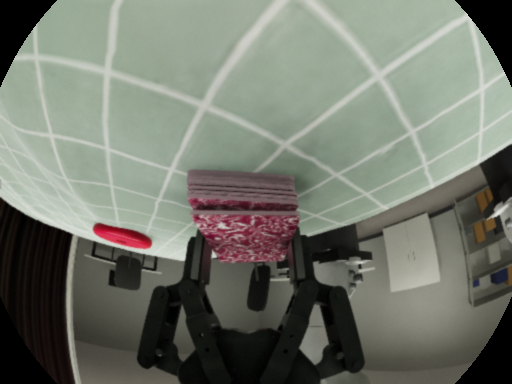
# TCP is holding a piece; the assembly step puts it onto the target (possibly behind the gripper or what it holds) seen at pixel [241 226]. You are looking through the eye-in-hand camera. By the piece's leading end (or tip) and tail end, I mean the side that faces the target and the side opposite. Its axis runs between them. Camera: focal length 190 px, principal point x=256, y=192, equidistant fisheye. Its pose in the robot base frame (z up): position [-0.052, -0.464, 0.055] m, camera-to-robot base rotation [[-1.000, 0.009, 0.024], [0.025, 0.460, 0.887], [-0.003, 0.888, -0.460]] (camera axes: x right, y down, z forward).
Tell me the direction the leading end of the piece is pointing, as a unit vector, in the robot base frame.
[0.01, 0.16, -0.99]
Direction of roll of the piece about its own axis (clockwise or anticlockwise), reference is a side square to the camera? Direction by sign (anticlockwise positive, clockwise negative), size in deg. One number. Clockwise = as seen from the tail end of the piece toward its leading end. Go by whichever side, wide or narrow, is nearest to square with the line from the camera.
4
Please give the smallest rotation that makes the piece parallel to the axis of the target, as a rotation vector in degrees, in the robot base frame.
[-9, 0, 0]
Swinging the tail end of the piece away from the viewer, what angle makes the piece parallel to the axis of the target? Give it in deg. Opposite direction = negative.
9
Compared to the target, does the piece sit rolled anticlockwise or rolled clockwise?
anticlockwise
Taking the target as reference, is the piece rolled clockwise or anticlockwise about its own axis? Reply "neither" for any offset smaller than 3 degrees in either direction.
anticlockwise
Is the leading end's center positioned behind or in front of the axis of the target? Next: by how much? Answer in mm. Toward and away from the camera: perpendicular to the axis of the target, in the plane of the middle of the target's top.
Hard to tell from this view: probably between 5.0 mm in front and 6.0 mm behind. I'd look again from closer, or from another side.
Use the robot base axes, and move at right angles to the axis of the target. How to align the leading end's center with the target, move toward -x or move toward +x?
+x
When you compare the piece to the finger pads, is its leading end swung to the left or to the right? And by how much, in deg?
Can't tell exactly from this view: probably between 16 degrees left and 23 degrees right. I'd look again from closer, or from another side.
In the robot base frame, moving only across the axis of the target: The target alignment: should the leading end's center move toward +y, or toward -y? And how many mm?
Hard to tell from this view: somewhere between 9.0 mm -y and 1.0 mm +y. I'd look again from closer, or from another side.
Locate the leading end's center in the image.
x=248, y=241
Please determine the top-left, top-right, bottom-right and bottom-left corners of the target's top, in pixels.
x=184, y=196, x=301, y=201, x=271, y=240, x=208, y=238
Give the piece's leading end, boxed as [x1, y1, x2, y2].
[190, 208, 294, 258]
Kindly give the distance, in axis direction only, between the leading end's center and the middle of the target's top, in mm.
9.8 mm
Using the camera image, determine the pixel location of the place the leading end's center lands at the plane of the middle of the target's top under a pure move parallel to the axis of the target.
x=248, y=227
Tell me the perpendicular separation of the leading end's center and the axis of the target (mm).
6.4 mm
